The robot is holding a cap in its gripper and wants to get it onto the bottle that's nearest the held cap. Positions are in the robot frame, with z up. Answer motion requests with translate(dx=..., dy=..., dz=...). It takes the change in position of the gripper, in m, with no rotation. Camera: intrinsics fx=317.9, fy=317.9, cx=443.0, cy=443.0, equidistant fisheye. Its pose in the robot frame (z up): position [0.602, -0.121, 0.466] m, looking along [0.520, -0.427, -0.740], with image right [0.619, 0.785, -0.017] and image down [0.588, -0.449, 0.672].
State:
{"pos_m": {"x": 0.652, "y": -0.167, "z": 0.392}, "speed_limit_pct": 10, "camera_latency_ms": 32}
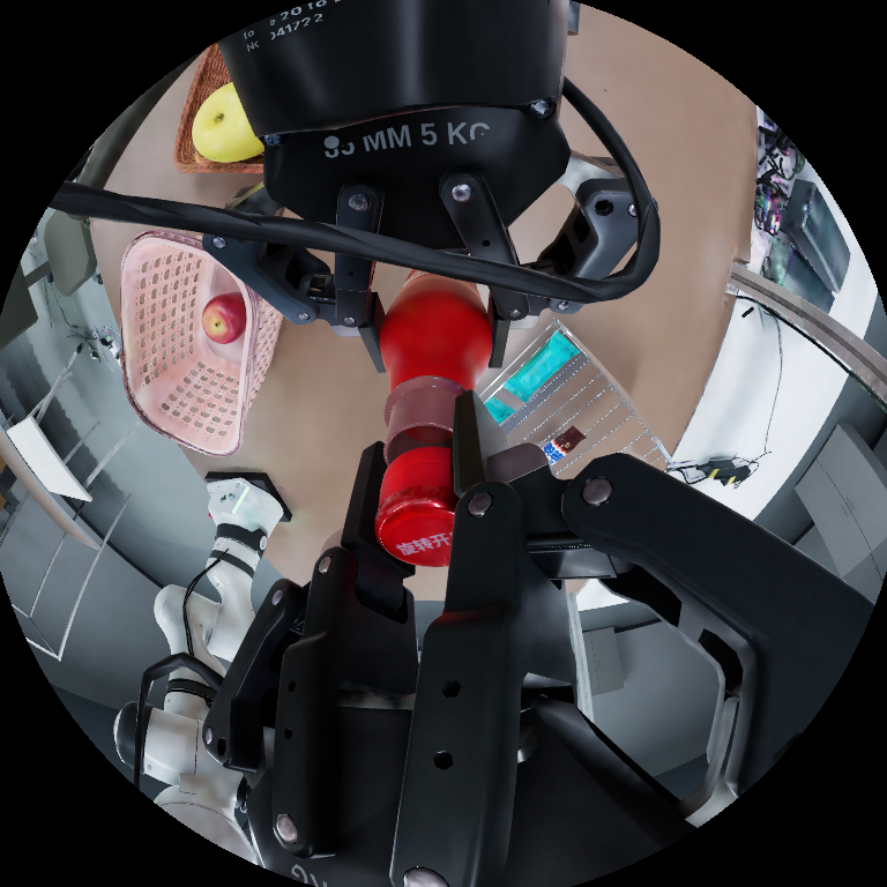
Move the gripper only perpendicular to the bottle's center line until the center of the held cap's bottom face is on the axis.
translate(dx=-0.007, dy=0.003, dz=0.000)
